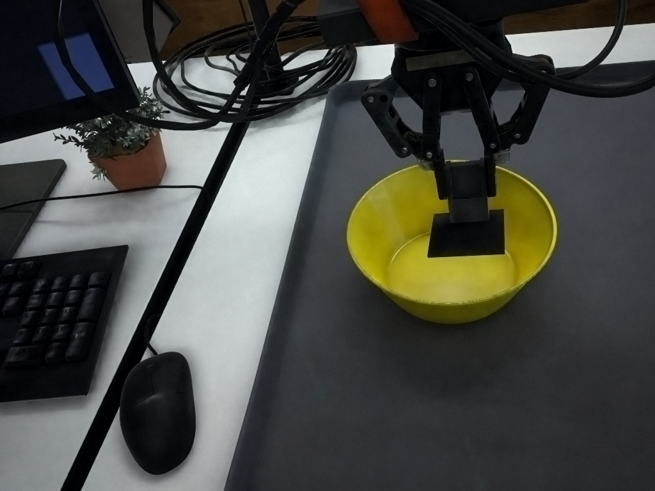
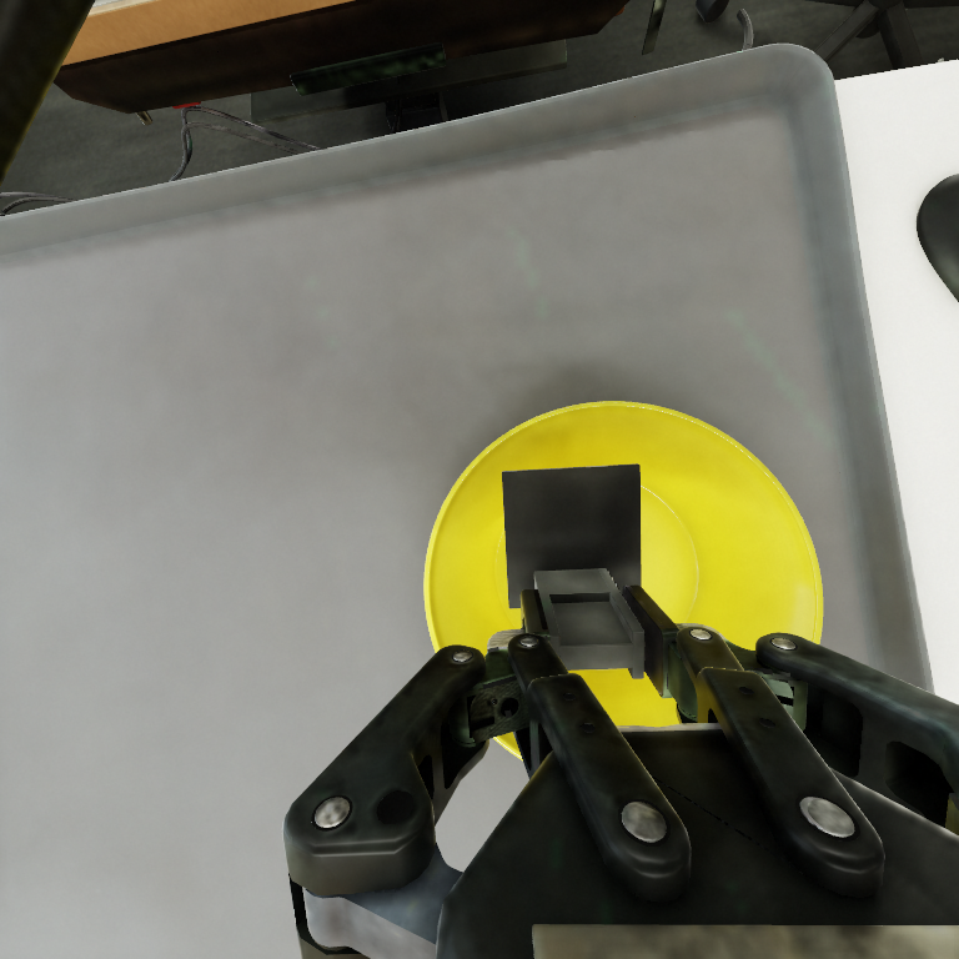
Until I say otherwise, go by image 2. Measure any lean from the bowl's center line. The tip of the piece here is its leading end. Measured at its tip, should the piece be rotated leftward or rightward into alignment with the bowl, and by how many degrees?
Rightward, 6°

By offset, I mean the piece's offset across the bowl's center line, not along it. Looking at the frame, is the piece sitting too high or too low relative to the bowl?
Too high

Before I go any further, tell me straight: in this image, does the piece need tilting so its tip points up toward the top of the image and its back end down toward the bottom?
No

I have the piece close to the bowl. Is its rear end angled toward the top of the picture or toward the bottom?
Bottom

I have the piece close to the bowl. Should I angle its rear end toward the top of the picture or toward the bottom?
Top

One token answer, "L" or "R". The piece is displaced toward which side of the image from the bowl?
L
